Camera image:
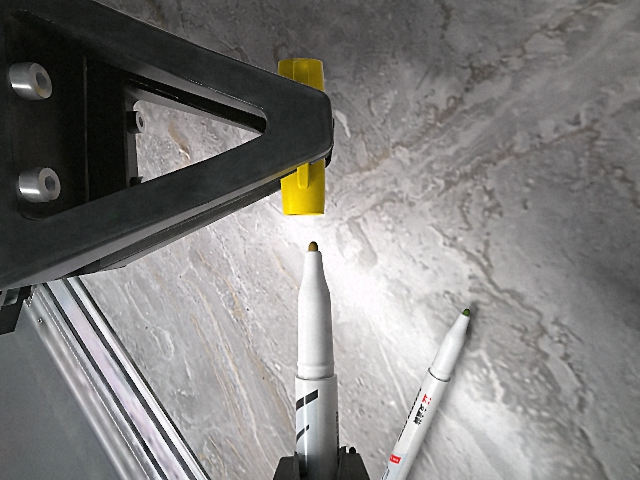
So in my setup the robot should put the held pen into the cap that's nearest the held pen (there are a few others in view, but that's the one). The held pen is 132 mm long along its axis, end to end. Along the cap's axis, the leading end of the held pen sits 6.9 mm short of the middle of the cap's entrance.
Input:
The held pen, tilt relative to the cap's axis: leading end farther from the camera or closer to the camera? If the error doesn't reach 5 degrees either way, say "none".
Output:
Farther

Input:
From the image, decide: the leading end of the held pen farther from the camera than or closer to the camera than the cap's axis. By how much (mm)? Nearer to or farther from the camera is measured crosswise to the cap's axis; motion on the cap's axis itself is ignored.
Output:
Hard to tell from this view: probably between 27.0 mm closer and 2.0 mm closer. A closer look or another angle would help.

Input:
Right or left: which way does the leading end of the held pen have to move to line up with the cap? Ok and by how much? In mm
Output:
2.2 mm left

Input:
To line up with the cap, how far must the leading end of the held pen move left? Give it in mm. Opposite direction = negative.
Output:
2.2
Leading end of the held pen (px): (313, 241)
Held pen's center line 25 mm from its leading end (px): (315, 343)
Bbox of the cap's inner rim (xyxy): [285, 213, 321, 215]
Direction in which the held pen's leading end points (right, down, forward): [-0.03, -0.99, 0.14]
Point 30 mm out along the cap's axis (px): (306, 326)
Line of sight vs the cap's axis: 88 degrees
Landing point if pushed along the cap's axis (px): (312, 213)
